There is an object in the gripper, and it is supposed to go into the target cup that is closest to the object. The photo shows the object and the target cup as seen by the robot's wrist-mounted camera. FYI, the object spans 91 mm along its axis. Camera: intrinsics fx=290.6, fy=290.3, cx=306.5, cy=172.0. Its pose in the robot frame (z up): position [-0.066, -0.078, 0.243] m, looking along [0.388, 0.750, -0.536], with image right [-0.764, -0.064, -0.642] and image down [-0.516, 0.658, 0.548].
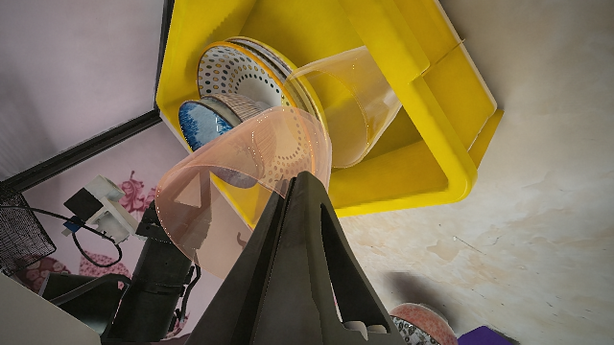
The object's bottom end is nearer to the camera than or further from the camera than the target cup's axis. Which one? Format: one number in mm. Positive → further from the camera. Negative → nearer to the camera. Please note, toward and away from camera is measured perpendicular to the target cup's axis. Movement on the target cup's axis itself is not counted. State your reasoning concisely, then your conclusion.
Leading end at (290, 145), target cup at (320, 122)
Gap along the axis ≈ 30.2 mm
Pushed straight in, it lands at (316, 126)
Its miss has a component of 6.2 px further from the camera
Scale that way ≈ 0.84 px/mm
Offset = 6.2 / 0.84 = 7.4 mm
=> 7.4
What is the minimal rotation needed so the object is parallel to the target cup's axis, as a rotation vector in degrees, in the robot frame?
[-13, 23, 0]
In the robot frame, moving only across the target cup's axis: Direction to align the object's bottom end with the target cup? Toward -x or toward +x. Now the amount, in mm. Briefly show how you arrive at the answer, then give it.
Move toward the bottom of the picture ≈ -0.7 mm, along [-0.82, 0.57, 0.00]
Move further from the camera ≈ -7.4 mm, along [0.57, 0.82, 0.00]
x: -0.7 × -0.82 + -7.4 × 0.57 = -3.6 mm
=> -x, 3.6 mm
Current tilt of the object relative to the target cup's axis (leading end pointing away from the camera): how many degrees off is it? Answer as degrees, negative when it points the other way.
24
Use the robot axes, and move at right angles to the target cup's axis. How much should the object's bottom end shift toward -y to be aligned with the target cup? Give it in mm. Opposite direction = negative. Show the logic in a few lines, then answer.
Move toward the bottom of the picture ≈ -0.7 mm, along [-0.82, 0.57, 0.00]
Move further from the camera ≈ -7.4 mm, along [0.57, 0.82, 0.00]
y: -0.7 × 0.57 + -7.4 × 0.82 = -6.5 mm
=> 6.5
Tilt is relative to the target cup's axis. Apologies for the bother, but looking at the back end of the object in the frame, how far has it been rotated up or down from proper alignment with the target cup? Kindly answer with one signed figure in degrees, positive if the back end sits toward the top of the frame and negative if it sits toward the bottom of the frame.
-12°
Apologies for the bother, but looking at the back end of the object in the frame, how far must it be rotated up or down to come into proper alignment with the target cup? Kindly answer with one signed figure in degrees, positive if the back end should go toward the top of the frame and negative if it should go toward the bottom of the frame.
+12°
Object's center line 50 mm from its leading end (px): (264, 186)
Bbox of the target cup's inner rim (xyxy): [282, 69, 366, 166]
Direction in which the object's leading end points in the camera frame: [0.26, -0.55, 0.79]
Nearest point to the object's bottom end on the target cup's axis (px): (294, 141)
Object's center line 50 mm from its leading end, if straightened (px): (237, 184)
